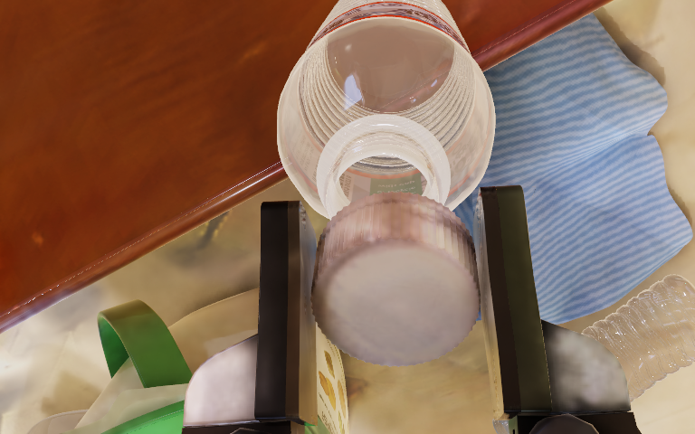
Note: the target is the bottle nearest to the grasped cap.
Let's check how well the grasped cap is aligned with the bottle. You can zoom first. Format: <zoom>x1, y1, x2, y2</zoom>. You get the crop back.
<zoom>250, 80, 560, 390</zoom>
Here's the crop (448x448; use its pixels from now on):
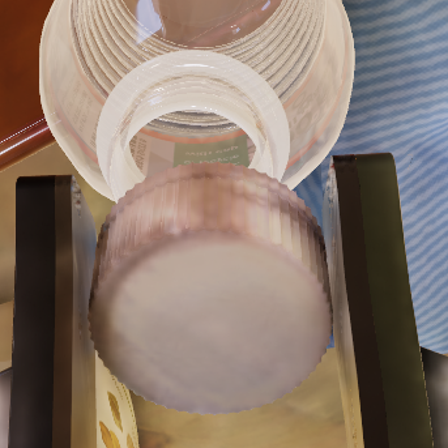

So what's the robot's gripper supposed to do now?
Tilt the grasped cap's rear end 8.2° closer to the camera, pivoting on its leading end. Move the grasped cap 2.9 mm left and 2.8 mm closer to the camera. Then guide it straight on.
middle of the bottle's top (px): [190, 177]
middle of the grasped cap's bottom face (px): [209, 258]
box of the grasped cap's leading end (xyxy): [96, 159, 325, 344]
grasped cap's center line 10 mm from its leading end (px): [209, 304]
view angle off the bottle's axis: 22.5°
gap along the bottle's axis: 21.3 mm
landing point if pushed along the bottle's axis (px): [209, 194]
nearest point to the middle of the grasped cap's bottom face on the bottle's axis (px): [188, 239]
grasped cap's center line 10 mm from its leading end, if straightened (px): [210, 294]
